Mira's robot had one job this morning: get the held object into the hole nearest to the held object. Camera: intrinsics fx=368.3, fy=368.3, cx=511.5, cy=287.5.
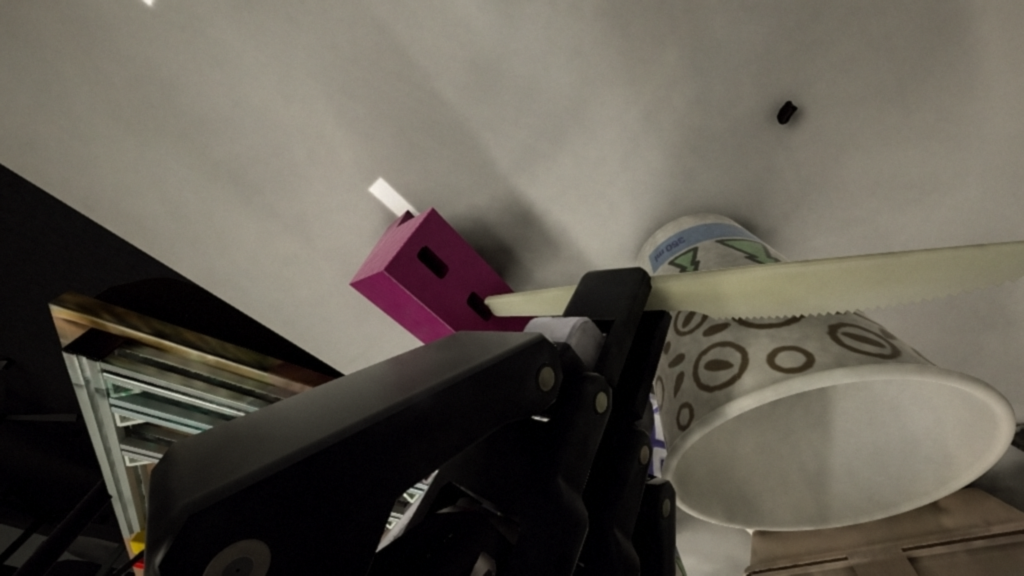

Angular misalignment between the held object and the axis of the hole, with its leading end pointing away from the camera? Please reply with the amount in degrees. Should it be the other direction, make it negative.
0

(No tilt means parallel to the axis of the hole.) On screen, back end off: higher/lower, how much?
Lower, 4°

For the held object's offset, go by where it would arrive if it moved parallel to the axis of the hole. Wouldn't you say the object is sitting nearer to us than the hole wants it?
No

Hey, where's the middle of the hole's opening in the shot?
(480, 306)

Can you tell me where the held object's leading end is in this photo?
(490, 306)

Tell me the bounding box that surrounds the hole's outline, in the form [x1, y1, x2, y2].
[465, 289, 494, 323]

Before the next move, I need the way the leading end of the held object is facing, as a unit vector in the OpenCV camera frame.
[-0.69, 0.08, 0.72]

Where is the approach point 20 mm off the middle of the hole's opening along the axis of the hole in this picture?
(511, 301)

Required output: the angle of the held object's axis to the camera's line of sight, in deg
41 deg

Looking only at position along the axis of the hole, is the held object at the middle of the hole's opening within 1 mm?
yes

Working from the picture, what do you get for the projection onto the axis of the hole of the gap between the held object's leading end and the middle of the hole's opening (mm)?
0 mm

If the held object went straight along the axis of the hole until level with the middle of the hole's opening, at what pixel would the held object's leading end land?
(489, 306)

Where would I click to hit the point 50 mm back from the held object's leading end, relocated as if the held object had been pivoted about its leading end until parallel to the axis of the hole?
(581, 291)
